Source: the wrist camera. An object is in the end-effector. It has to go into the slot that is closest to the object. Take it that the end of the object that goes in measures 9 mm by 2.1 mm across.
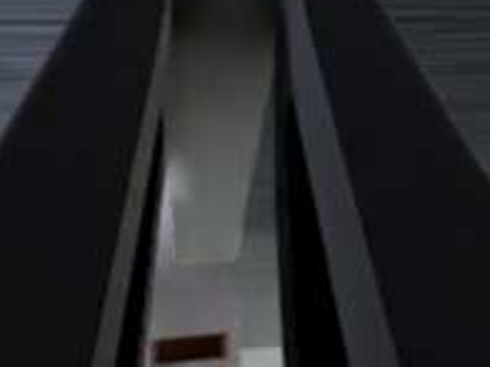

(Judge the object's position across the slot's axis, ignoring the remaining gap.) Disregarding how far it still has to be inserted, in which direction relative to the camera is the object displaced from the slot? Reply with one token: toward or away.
toward

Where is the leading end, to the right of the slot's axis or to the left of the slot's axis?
Right

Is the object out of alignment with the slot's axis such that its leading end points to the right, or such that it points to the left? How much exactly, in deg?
Right, 1 degree
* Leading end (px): (204, 255)
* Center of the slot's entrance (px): (189, 348)
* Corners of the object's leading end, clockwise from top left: (173, 249), (235, 246), (236, 262), (172, 265)
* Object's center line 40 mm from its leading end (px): (218, 71)
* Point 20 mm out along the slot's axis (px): (195, 292)

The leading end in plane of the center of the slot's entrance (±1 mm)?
No
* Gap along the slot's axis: 39 mm
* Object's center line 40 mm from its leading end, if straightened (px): (224, 69)
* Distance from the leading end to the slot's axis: 4 mm
